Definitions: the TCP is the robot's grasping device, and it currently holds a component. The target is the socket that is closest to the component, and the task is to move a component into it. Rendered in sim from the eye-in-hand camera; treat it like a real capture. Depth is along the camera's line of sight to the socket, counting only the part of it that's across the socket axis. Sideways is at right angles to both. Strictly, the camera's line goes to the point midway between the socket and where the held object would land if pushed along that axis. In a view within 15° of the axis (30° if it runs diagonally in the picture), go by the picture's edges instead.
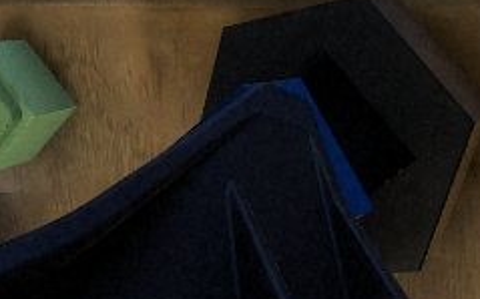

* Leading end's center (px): [286, 175]
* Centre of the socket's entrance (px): [317, 145]
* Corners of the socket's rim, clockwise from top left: [229, 133], [321, 44], [416, 159], [313, 241]
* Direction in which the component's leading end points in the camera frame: [0.56, -0.10, 0.82]
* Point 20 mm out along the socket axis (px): [283, 164]
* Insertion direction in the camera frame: [0.39, -0.15, 0.91]
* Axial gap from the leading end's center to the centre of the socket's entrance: 21.2 mm
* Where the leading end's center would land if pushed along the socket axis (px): [322, 154]

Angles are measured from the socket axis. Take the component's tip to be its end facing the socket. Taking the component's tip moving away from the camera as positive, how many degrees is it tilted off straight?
-8°

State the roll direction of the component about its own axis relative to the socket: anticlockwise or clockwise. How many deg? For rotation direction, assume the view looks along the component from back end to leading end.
Clockwise, 7 deg

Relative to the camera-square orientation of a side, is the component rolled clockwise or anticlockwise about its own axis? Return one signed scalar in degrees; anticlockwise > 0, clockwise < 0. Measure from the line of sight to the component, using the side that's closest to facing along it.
13

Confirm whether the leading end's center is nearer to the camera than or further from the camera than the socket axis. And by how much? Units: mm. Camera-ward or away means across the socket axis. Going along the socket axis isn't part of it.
Nearer, 0.1 mm

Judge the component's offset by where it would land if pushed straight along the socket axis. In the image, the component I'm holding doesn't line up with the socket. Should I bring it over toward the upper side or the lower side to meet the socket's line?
upper
